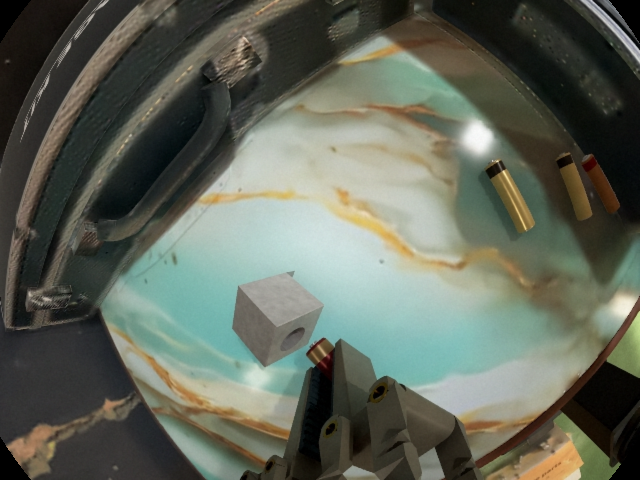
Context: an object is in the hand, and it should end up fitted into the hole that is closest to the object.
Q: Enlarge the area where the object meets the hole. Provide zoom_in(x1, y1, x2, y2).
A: zoom_in(260, 290, 360, 390)
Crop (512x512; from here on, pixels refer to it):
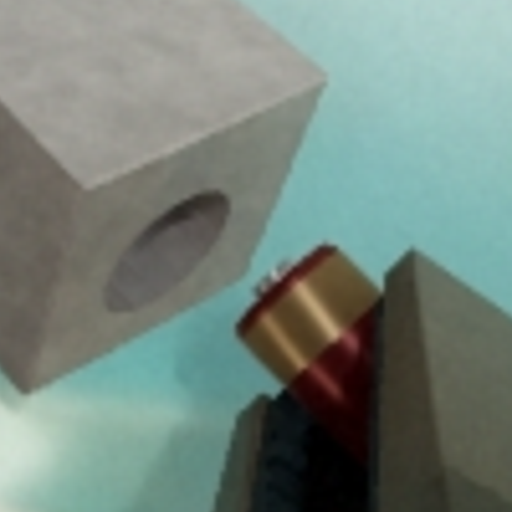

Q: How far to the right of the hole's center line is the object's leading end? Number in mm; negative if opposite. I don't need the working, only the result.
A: 5.8

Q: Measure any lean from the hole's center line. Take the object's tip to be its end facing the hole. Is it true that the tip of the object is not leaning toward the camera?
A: No

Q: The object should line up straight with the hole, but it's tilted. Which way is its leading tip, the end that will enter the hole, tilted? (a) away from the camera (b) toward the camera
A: b
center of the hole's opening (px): (168, 253)
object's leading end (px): (270, 274)
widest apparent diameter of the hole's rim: 163 px
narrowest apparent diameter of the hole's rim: 63 px
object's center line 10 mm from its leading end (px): (338, 344)
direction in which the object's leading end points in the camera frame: [-0.69, -0.63, 0.35]
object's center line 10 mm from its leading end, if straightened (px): (340, 338)
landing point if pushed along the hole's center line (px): (205, 213)
